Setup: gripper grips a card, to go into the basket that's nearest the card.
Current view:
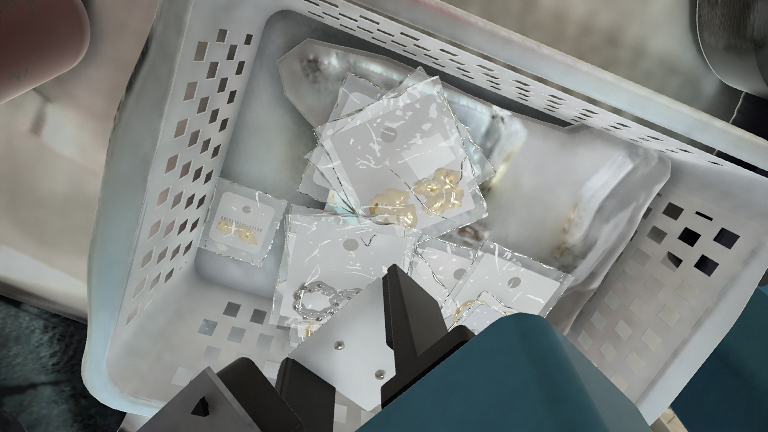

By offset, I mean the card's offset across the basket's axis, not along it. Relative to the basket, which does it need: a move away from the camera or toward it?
toward

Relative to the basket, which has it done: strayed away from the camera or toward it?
away

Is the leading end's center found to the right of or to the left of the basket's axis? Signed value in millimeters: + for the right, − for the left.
-29.1

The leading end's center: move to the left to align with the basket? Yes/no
No

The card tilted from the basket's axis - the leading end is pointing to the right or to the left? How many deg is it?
0°

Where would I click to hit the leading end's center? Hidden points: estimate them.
(373, 348)

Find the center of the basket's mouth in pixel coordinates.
(438, 293)

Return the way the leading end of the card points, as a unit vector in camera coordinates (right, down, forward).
[-0.08, -0.45, 0.89]

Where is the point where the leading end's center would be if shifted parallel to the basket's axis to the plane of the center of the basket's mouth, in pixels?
(370, 324)
